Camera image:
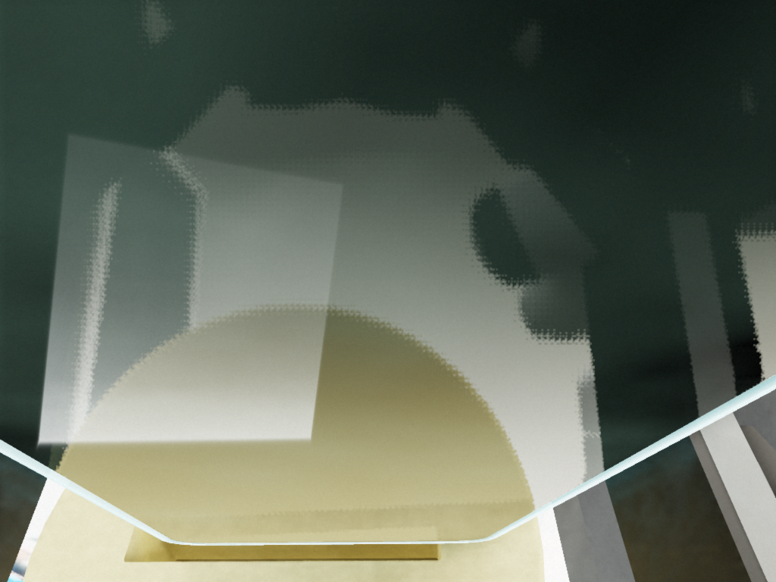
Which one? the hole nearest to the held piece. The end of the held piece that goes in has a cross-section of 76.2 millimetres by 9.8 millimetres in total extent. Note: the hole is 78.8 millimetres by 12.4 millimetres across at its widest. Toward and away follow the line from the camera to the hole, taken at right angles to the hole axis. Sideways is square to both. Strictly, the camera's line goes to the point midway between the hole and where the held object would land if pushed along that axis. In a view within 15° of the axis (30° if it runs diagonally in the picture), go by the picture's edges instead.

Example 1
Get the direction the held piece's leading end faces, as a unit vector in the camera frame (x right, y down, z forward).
[-0.09, 0.50, 0.86]
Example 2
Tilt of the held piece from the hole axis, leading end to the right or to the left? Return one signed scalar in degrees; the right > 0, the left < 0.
-1
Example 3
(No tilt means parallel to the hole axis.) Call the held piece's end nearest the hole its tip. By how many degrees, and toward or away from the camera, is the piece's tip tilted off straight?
17 degrees, away from the camera.
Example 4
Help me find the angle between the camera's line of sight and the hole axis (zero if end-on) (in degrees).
26°
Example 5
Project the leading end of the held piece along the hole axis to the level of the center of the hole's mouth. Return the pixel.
(336, 533)
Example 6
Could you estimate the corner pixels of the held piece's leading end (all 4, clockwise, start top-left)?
(195, 502), (467, 501), (471, 543), (188, 545)
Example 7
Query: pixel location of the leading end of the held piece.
(333, 523)
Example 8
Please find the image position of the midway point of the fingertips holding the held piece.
(341, 388)
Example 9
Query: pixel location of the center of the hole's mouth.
(283, 535)
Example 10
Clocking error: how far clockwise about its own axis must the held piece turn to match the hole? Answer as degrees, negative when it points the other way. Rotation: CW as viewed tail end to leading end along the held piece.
+2
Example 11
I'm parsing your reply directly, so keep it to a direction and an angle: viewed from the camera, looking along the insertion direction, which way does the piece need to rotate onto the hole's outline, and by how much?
clockwise 2°
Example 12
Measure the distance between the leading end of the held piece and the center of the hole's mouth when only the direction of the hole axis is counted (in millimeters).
6.1 mm
